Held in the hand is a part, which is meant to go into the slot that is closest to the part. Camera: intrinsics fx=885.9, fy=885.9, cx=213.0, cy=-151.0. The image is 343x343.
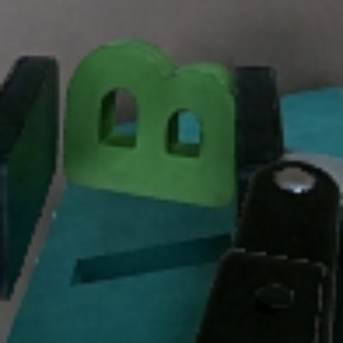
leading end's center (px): (152, 189)
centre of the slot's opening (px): (161, 257)
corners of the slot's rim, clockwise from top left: (76, 259), (249, 229), (251, 255), (68, 286)
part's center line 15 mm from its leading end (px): (158, 102)
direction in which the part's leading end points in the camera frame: [-0.07, 1.00, -0.03]
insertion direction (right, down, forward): [0.18, 0.98, 0.06]
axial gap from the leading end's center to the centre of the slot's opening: 13.2 mm
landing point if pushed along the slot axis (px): (165, 261)
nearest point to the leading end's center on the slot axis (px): (148, 185)

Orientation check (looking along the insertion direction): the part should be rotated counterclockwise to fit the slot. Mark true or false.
True

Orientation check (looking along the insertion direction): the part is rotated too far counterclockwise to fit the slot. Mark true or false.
False

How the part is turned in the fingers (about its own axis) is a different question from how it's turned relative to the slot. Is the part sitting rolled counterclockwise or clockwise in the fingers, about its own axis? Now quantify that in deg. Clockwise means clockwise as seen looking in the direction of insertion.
13° clockwise

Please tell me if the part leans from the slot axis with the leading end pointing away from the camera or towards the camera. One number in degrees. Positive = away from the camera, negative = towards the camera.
-3

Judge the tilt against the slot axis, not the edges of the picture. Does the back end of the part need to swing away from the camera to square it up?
No

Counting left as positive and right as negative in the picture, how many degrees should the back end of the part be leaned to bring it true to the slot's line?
15°

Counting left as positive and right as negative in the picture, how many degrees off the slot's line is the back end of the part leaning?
-15°
